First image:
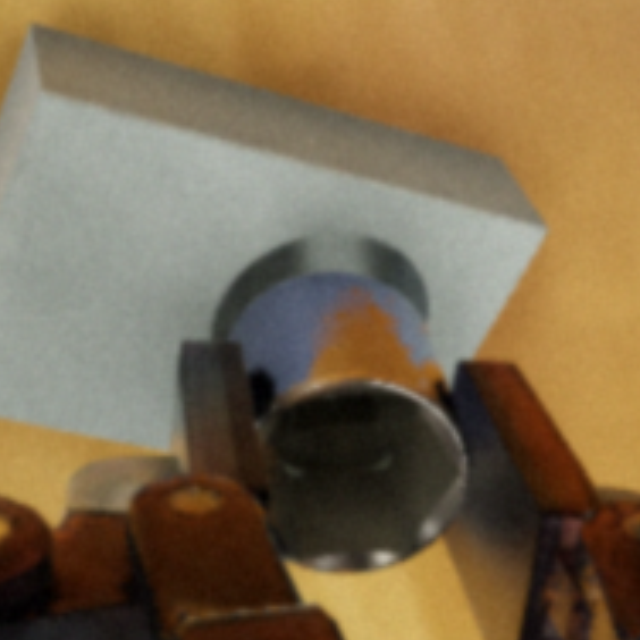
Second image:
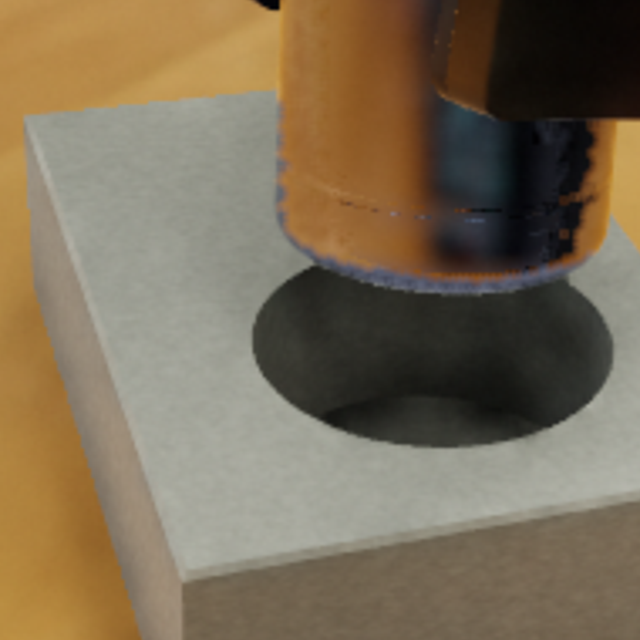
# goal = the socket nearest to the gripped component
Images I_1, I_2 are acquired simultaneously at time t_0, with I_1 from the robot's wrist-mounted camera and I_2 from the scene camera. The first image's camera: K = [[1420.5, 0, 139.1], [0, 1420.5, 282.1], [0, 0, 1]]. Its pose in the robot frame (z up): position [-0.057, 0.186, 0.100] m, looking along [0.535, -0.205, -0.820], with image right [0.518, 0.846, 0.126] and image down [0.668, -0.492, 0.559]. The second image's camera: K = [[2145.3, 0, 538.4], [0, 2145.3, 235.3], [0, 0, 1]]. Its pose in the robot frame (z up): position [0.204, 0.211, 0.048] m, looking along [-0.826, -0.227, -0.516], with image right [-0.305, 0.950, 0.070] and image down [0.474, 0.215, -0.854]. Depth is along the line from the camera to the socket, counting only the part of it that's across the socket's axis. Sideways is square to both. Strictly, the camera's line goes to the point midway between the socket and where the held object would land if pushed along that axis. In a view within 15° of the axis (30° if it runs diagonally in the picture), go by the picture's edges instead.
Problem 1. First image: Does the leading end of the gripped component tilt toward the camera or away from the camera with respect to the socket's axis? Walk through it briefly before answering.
Leading end at (325, 357)
20 mm back along its center line: (343, 443)
If it were straight, that would be at (365, 459)
The difference has a component of 20.6 px toward the camera
At about 6.18 px/mm, that's 20.6 / 6.18 = 3.3 mm
Its rear end leans asin(3.3 / 20) = 9° that way, so its leading end points away from the camera
Final answer: Away
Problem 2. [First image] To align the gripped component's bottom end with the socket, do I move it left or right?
Right
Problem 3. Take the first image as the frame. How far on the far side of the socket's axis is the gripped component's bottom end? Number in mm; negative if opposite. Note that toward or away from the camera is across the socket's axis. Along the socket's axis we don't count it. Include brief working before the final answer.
The first image: leading end at (325, 357), socket at (320, 327)
The second image: leading end at (440, 240), socket at (433, 338)
Let g be the gap along the axis, d the offset away from the first image's camera, and s the offset to the right in the first image
s ≈ -0.8 mm
In the first image it looks 4.0 mm out along the axis: 0.63 g + 0.78 d = 4.0
In the second image it looks 8.1 mm out along the axis: 0.83 g - 0.49 d - 0.27 s = 8.1
Solving: g = 8.5 mm, d = -1.7 mm
Final answer: -1.7
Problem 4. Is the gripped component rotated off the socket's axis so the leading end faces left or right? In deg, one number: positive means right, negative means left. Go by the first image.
5
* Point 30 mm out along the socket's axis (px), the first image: (379, 475)
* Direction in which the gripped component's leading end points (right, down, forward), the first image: [0.01, -0.46, 0.89]
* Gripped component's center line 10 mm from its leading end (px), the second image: (447, 124)
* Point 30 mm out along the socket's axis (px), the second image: (451, 12)
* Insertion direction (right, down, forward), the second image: [-0.07, 0.85, 0.52]
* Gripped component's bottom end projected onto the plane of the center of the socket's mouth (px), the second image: (435, 326)
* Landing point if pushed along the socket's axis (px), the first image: (311, 320)
